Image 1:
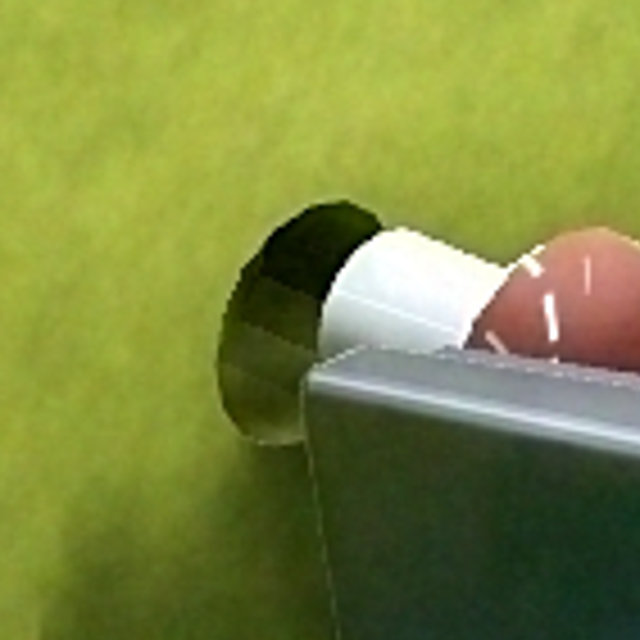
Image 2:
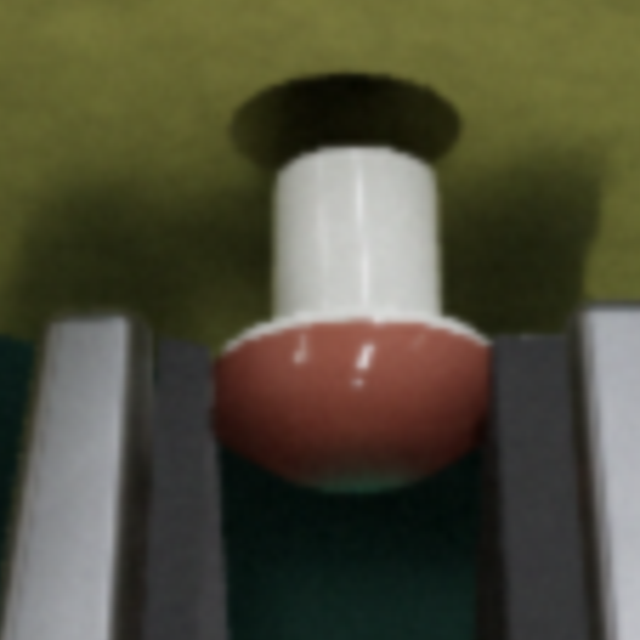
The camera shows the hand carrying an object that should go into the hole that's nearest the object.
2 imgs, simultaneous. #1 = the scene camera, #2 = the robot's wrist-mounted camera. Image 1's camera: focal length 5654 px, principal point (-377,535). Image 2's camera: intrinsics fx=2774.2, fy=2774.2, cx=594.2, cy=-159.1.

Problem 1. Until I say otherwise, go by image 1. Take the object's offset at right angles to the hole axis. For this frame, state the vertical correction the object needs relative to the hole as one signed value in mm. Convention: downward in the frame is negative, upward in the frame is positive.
-1 mm
